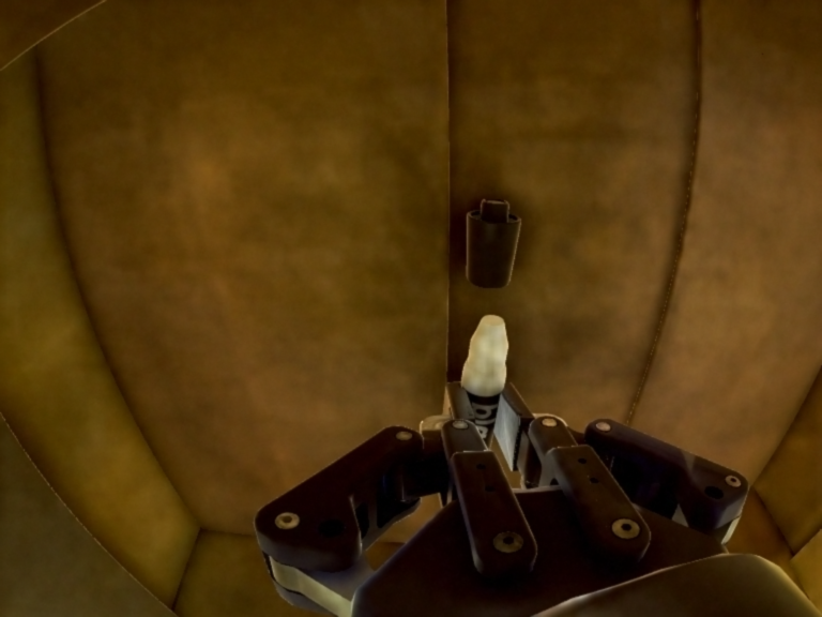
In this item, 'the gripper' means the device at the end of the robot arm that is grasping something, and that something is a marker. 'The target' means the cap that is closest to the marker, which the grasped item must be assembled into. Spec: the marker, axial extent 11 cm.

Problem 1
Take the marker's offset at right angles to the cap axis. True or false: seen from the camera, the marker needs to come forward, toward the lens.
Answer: False
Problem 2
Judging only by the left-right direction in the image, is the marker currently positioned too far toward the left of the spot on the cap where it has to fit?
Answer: No
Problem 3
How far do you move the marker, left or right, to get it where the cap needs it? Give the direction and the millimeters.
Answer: 3.5 mm left
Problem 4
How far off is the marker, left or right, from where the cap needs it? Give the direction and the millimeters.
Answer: 3.5 mm right
